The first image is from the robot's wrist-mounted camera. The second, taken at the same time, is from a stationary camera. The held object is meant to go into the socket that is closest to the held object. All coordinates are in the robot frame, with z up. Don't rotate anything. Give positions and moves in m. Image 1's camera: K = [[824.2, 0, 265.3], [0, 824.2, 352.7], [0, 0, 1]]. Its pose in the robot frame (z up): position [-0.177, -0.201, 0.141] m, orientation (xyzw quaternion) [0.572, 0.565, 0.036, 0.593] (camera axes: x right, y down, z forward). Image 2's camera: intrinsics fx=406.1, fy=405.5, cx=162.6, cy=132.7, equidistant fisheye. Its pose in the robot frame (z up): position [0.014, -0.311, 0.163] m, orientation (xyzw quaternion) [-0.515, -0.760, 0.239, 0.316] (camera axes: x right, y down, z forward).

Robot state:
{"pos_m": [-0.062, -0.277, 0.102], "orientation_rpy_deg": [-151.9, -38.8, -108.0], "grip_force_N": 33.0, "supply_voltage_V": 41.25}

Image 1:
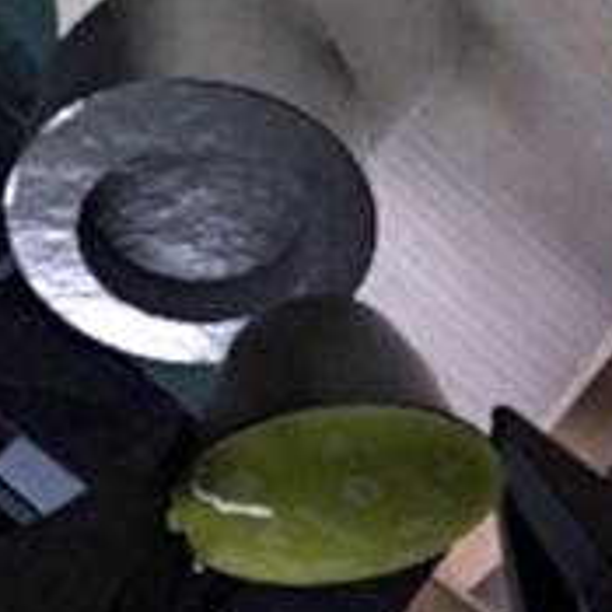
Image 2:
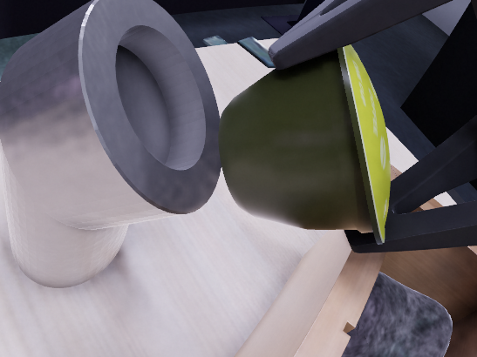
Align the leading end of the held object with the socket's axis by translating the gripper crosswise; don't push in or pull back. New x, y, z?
[-0.078, -0.290, 0.114]
